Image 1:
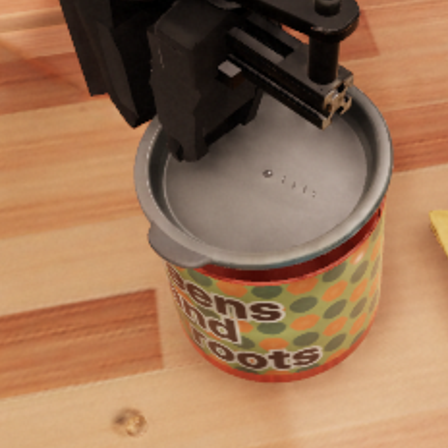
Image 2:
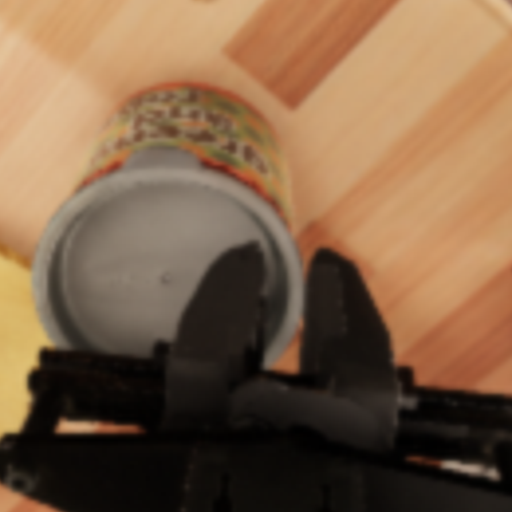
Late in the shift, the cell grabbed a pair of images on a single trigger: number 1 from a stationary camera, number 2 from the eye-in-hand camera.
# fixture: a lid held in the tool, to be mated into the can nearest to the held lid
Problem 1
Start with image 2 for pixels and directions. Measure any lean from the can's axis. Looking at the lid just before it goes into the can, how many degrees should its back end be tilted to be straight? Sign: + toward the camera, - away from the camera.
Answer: -4°
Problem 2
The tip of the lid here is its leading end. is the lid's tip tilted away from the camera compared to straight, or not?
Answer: yes
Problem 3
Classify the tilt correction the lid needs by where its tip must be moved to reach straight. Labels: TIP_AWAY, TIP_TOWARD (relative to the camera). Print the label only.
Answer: TIP_TOWARD
